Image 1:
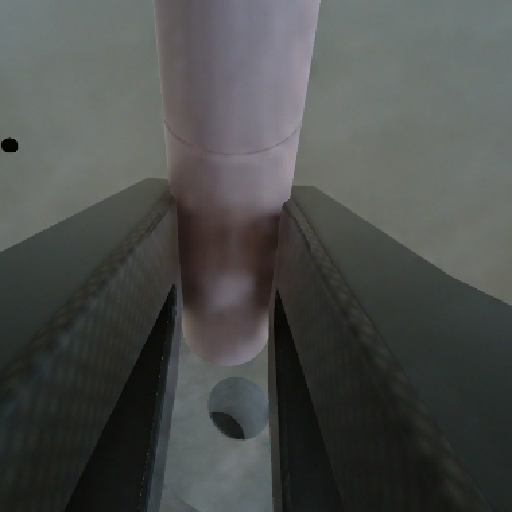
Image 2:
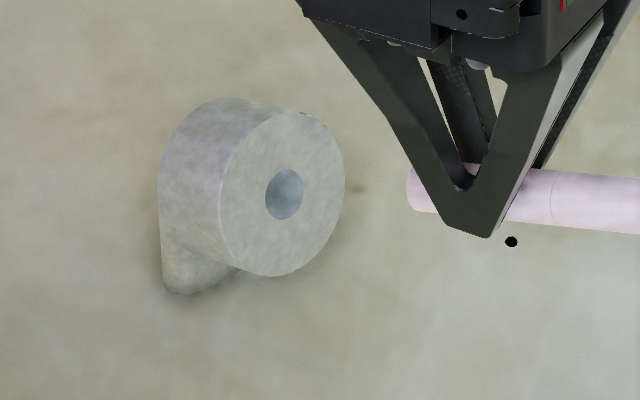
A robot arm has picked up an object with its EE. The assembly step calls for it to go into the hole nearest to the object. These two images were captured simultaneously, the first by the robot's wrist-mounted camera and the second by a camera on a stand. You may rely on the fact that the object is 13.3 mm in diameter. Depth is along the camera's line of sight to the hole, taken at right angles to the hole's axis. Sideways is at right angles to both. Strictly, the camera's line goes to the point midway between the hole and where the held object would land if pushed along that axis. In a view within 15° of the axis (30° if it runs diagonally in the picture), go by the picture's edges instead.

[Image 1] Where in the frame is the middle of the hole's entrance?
x=239, y=407

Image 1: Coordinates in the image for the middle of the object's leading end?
x=225, y=327

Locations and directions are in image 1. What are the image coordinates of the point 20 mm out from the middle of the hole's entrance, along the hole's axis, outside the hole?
x=263, y=368

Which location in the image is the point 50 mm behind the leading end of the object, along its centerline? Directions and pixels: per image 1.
x=235, y=28

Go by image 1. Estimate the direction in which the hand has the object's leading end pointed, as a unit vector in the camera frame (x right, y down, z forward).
[-0.01, 0.65, 0.76]

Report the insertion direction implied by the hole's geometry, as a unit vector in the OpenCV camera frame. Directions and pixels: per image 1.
[-0.21, 0.62, 0.76]

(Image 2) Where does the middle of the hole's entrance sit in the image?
x=284, y=194

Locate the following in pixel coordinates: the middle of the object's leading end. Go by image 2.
x=419, y=185

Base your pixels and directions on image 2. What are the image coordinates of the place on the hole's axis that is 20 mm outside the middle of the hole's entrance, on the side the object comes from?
x=334, y=208

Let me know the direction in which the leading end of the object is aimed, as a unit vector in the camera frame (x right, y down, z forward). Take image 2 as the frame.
[-0.80, -0.08, 0.59]

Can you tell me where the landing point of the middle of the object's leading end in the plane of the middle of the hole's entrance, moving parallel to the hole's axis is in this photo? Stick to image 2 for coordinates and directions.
x=310, y=157

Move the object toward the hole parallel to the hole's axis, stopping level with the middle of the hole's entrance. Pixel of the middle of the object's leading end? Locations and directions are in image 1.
x=182, y=421

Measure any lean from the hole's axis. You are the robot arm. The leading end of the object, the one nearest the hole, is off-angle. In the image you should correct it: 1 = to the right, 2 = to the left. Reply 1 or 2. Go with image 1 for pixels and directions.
2

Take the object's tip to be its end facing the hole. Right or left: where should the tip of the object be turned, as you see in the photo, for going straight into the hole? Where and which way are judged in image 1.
left

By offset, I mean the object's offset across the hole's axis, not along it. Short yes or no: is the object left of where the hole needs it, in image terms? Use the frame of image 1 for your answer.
Yes

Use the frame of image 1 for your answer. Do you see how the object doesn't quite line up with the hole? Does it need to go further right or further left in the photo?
It needs to go further right.

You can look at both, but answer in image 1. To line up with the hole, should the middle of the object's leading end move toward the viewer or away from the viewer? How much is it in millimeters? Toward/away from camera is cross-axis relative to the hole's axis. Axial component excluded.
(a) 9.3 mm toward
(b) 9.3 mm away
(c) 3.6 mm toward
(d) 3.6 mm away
b

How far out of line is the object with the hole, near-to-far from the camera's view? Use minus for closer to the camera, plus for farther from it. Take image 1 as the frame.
-9.3 mm
